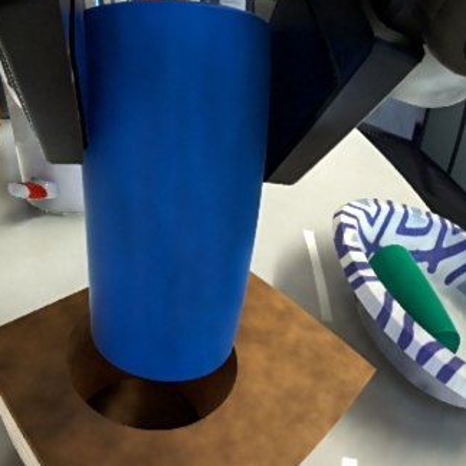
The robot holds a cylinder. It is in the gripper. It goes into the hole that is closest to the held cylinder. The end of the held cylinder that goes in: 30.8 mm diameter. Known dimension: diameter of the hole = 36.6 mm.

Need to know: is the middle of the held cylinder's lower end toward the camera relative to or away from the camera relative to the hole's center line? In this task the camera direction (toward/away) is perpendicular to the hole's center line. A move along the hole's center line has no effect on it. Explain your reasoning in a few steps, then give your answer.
Lower end at (162, 331), hole at (152, 352)
Gap along the axis ≈ 2.3 mm
Pushed straight in, it lands at (161, 338)
Its miss has a component of 14.7 px away from the camera
Scale that way ≈ 3.54 px/mm
Offset = 14.7 / 3.54 = 4.2 mm
Answer: away
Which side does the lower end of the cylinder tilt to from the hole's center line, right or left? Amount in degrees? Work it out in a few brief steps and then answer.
Lower end at (162, 331)
50 mm back along its center line: (176, 75)
If it were straight, that would be at (184, 79)
The difference has a component of 8.6 px left
At about 6.72 px/mm, that's 8.6 / 6.72 = 1.3 mm
Its upper end leans asin(1.3 / 50) = 1° that way, so its lower end points right
Answer: right, 1°
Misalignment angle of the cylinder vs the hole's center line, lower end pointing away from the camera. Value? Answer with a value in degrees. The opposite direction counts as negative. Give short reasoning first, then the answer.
If it were straight, the cylinder would be seen about 44° from end-on
It's seen about 52° from end-on
Its upper end leans 52 - 44 = 8° away from the camera, so its lower end points toward the camera
Answer: -8
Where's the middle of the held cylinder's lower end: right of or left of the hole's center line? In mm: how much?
right, 1.4 mm
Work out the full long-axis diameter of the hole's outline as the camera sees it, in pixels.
173 px
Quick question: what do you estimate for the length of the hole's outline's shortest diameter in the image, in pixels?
135 px
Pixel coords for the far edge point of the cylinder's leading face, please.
(167, 293)
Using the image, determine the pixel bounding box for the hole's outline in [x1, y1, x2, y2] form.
[65, 293, 237, 430]
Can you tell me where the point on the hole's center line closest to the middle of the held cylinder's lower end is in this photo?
(153, 344)
